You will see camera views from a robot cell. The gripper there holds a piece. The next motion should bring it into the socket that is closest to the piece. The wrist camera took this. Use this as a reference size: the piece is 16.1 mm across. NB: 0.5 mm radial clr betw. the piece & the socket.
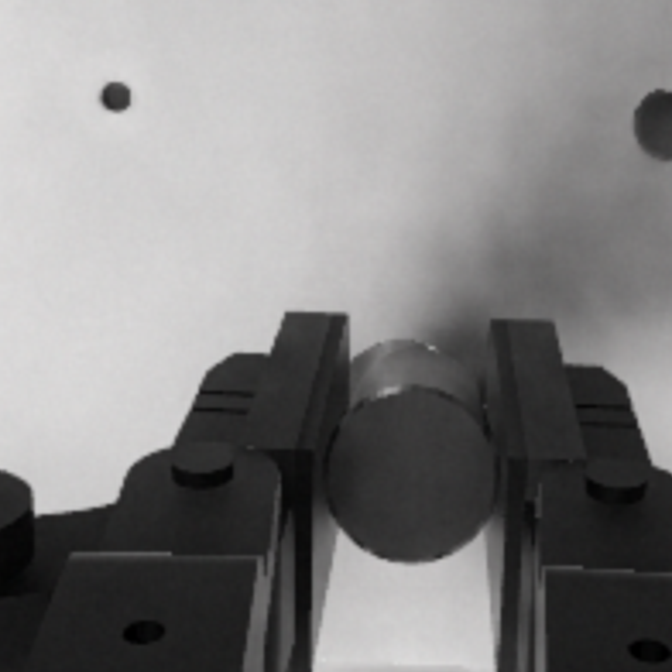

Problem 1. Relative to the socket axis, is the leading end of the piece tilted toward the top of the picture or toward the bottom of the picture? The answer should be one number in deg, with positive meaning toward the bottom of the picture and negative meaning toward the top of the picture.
4.6

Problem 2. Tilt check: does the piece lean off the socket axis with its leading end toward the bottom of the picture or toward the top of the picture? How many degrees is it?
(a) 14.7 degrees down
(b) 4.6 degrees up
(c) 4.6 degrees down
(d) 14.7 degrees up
c

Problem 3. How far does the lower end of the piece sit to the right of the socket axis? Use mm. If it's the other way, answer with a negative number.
2.0

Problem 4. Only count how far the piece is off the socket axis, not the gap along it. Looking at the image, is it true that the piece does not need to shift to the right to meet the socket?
Yes

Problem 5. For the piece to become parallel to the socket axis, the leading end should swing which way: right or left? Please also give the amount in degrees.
Left, 0.3 degrees

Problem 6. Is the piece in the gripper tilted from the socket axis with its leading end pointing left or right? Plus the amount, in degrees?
Right, 0.3 degrees
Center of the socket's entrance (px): [400, 408]
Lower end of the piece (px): [416, 411]
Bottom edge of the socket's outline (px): [401, 476]
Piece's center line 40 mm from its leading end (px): [412, 460]
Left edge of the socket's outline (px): [332, 408]
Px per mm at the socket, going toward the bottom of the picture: 7.9
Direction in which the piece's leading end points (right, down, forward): [0.00, 0.04, 1.00]
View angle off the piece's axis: 6.6 degrees
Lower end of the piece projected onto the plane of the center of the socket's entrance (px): [417, 407]
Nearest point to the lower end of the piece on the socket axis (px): [400, 413]
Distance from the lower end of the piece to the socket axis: 2.0 mm
